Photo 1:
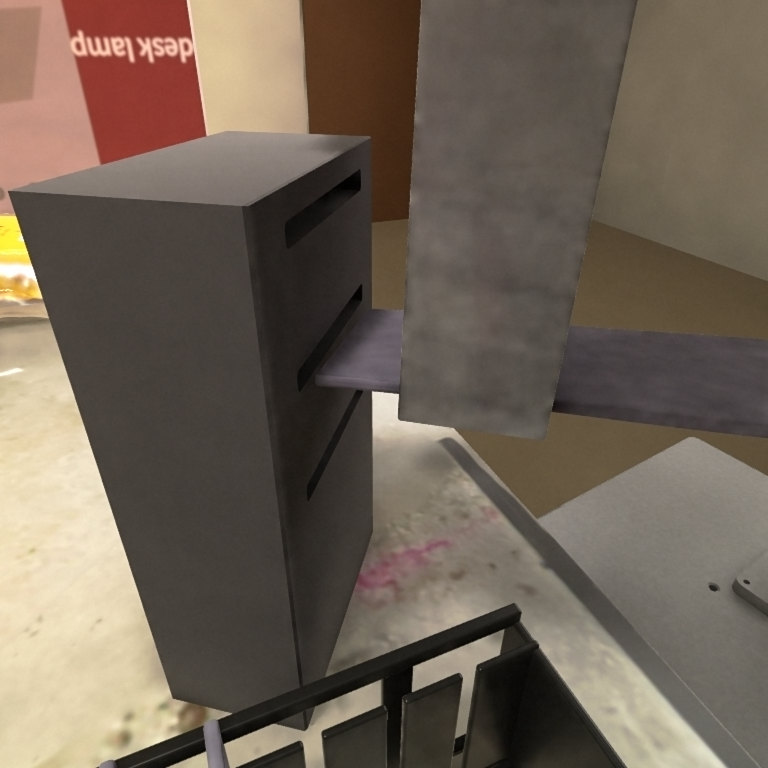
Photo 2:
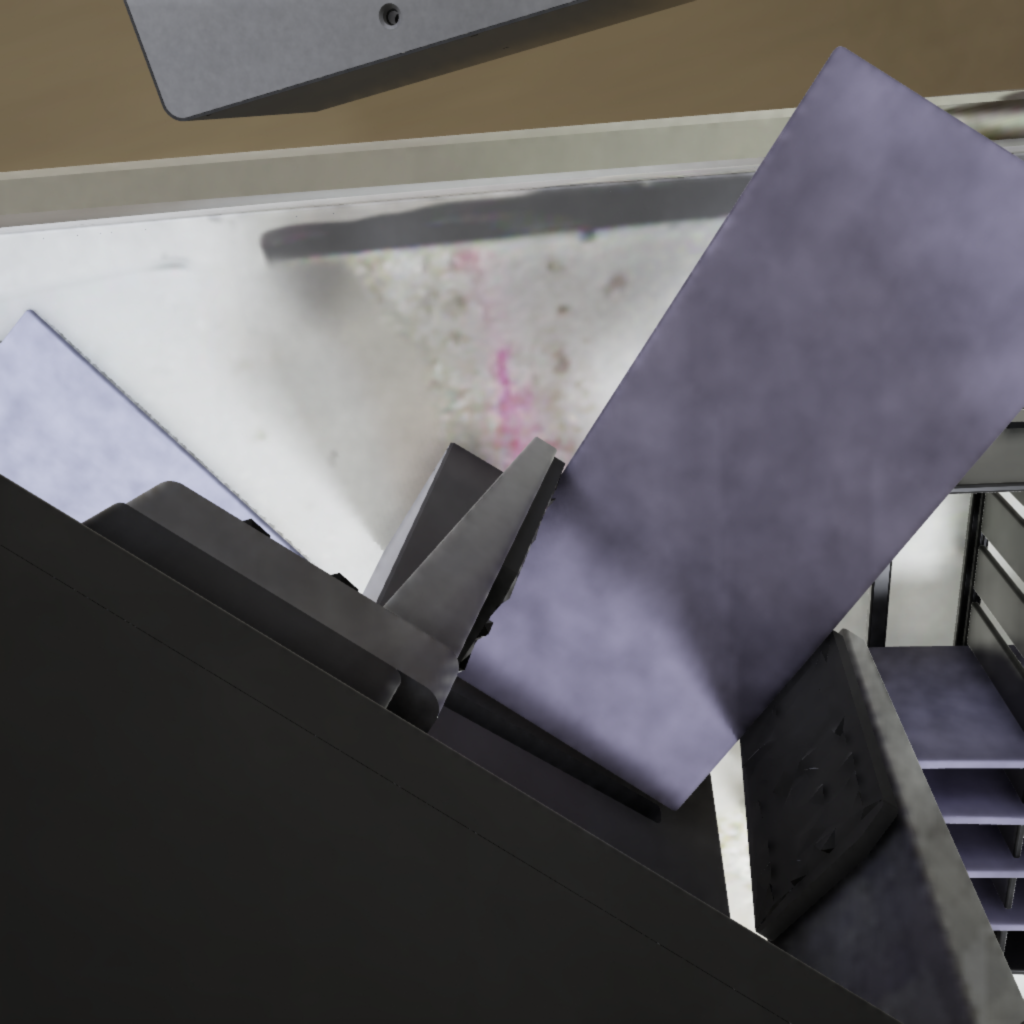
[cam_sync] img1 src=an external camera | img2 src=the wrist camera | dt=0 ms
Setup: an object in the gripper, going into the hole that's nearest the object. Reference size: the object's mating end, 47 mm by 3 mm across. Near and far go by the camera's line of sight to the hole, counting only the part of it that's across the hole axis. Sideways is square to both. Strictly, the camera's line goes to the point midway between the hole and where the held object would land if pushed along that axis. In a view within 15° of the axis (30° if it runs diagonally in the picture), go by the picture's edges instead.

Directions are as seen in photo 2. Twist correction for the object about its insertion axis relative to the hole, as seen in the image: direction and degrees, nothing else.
counterclockwise 7°

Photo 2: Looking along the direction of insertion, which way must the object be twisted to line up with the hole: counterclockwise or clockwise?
counterclockwise

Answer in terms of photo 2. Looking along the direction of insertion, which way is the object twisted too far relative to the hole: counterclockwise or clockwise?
clockwise

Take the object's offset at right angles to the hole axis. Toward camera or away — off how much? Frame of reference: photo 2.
2 mm away from the camera.

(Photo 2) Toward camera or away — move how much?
2 mm toward the camera.

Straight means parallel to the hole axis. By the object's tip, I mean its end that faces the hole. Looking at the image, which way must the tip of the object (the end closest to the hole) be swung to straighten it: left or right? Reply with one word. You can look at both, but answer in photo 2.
left

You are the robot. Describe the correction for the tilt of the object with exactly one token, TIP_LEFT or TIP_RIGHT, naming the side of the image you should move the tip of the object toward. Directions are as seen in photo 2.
TIP_LEFT

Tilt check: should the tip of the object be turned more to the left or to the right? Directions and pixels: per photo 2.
left

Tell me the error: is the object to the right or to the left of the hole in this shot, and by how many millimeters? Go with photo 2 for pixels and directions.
To the right, 1 millimeter

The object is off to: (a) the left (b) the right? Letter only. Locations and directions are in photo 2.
b
